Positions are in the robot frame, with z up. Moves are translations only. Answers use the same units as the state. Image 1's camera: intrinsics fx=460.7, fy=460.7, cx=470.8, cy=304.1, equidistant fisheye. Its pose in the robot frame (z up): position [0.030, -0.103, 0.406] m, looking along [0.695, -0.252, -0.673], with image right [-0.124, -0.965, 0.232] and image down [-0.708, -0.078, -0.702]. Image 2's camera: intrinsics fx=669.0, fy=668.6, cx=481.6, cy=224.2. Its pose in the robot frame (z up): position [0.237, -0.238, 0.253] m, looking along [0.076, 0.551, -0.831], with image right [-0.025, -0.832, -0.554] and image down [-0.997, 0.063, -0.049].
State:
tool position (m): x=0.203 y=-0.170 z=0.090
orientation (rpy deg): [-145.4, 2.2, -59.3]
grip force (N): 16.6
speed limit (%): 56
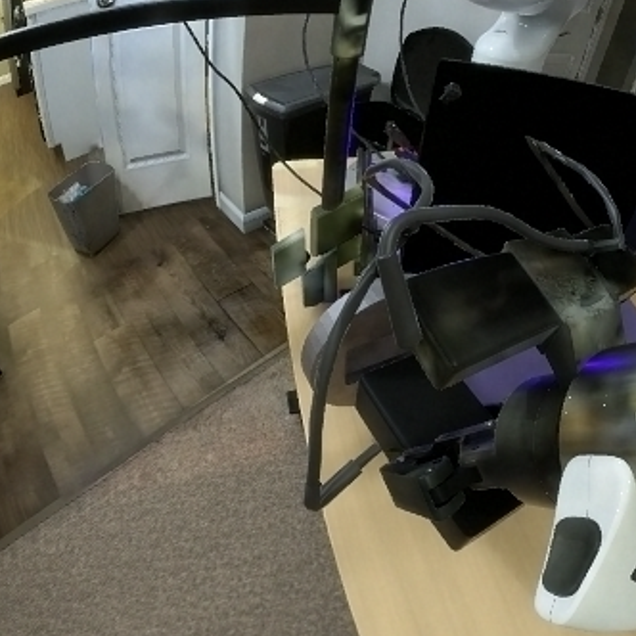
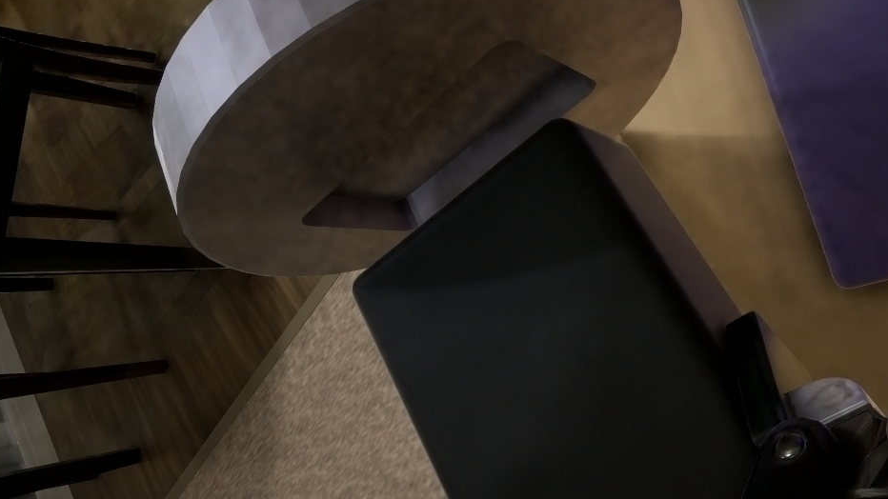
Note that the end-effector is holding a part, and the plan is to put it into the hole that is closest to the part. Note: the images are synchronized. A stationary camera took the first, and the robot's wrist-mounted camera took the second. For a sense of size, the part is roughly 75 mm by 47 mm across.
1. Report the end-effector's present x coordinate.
0.203 m
